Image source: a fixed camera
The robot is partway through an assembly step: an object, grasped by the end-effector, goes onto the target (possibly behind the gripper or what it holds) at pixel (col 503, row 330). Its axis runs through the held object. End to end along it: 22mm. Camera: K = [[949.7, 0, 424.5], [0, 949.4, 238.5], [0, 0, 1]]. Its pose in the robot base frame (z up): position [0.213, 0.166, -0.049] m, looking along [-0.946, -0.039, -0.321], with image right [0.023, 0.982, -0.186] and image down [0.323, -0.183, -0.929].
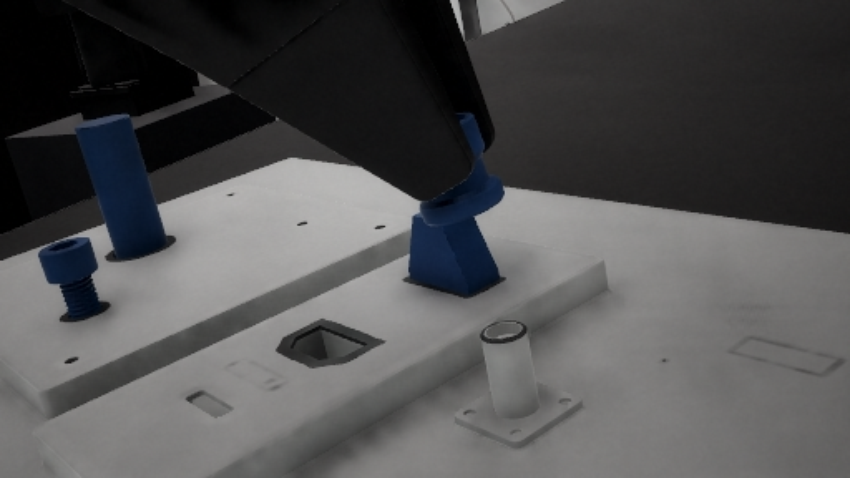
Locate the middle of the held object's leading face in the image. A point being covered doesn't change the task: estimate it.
[465, 209]
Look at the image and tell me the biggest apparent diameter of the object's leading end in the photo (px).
86
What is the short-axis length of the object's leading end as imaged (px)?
21
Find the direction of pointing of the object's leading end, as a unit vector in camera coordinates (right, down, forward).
[0.35, 0.90, 0.26]
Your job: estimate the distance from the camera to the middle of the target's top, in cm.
17.0 cm
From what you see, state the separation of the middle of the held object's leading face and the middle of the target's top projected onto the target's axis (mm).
23
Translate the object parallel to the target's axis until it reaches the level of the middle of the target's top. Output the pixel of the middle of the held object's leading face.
[487, 328]
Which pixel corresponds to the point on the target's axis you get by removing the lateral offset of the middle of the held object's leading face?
[481, 209]
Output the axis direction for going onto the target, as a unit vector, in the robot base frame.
[0.00, 0.00, -1.00]
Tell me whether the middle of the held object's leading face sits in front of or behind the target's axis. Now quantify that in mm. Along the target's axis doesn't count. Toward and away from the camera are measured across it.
2 mm behind
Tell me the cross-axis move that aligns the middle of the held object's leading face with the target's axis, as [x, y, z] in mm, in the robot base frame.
[1.9, 2.7, 0.0]
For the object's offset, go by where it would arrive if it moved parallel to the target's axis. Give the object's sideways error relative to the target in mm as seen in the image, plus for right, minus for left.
-3 mm
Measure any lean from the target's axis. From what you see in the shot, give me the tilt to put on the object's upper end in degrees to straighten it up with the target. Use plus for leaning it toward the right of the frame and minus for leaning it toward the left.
10°
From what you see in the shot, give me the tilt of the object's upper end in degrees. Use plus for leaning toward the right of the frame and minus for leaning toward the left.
-10°
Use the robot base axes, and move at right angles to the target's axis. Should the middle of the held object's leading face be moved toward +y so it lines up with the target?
Yes
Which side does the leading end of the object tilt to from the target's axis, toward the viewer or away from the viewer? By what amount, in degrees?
3° toward
